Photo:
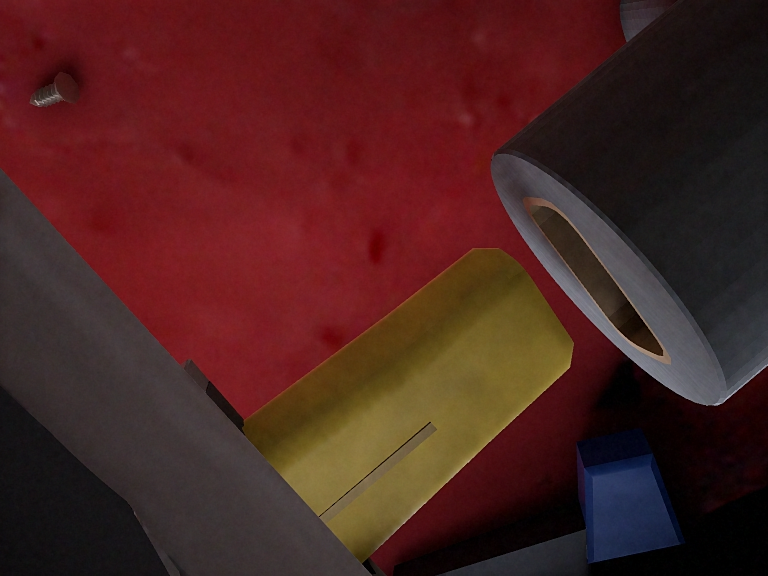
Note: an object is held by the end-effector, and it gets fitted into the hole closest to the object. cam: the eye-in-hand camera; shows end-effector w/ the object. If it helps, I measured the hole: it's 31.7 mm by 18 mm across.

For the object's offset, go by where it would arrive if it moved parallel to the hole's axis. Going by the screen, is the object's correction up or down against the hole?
The correction is down on the screen.

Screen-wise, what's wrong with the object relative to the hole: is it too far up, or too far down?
It's too far up on the screen.

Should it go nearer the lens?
Yes

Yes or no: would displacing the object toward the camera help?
Yes

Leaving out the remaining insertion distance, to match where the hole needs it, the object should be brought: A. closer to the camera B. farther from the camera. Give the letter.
A
